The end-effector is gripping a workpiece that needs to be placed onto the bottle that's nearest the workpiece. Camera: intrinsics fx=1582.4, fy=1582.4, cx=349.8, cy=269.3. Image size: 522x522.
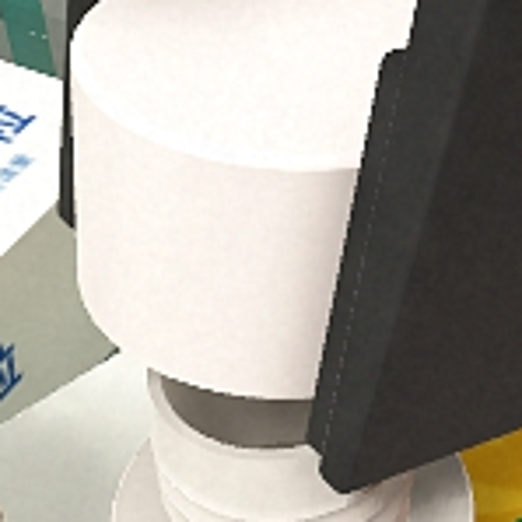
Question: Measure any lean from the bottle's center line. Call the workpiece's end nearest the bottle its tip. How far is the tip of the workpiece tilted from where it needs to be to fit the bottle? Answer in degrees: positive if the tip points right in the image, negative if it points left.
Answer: -7°

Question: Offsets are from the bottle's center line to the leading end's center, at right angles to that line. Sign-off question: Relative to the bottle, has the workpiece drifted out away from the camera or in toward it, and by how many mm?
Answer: Out away from the camera, 9 mm

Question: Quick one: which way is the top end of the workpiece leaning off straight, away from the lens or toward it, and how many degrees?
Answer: Away from the lens, 6°

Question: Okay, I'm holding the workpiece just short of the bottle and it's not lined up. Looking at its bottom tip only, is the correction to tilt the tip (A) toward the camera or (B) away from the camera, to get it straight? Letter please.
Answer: B

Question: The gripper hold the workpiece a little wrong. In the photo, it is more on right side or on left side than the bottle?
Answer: Right side

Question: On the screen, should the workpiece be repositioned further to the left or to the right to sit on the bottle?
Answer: It should be repositioned further to the left.
